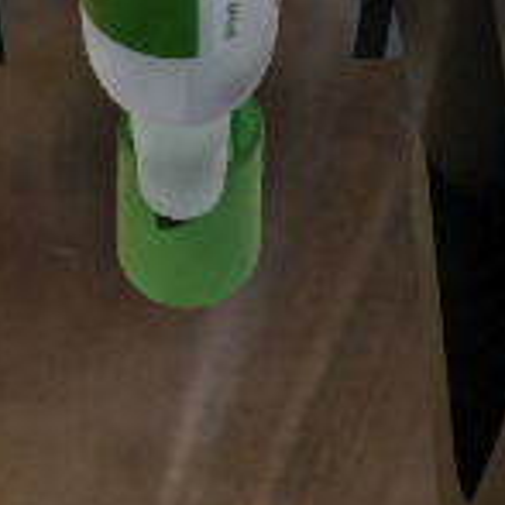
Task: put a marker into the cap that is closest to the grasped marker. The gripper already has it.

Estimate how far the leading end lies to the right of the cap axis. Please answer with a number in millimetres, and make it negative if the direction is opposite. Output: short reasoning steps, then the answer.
Leading end at (173, 224), cap at (191, 121)
Gap along the axis ≈ 2.0 mm
Pushed straight in, it lands at (173, 235)
Its miss has a component of 16.9 px to the left
Scale that way ≈ 9.6 px/mm
Offset = 16.9 / 9.6 = 1.8 mm
=> -1.8

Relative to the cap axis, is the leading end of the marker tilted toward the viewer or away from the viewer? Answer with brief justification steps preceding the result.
If it were straight, the marker would be seen about 34° from end-on
It's seen about 32° from end-on
Its back end leans 34 - 32 = 2° toward the viewer, so its leading end points away from the viewer
=> Away

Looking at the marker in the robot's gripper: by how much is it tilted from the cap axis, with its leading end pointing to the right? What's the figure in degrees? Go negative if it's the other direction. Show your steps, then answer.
Leading end at (173, 224)
20 mm back along its center line: (171, 103)
If it were straight, that would be at (173, 94)
The difference has a component of 2.0 px to the left
At about 11.27 px/mm, that's 2.0 / 11.27 = 0.2 mm
Its back end leans asin(0.2 / 20) = 1° that way, so its leading end points to the right
=> 1

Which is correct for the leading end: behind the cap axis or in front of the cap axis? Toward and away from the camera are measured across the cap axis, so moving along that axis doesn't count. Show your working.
Leading end at (173, 224), cap at (191, 121)
Gap along the axis ≈ 2.0 mm
Pushed straight in, it lands at (173, 235)
Its miss has a component of 114.2 px toward the viewer
Scale that way ≈ 7.84 px/mm
Offset = 114.2 / 7.84 = 14.6 mm
=> In front

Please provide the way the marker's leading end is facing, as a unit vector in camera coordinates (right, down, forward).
[-0.04, 0.69, 0.72]
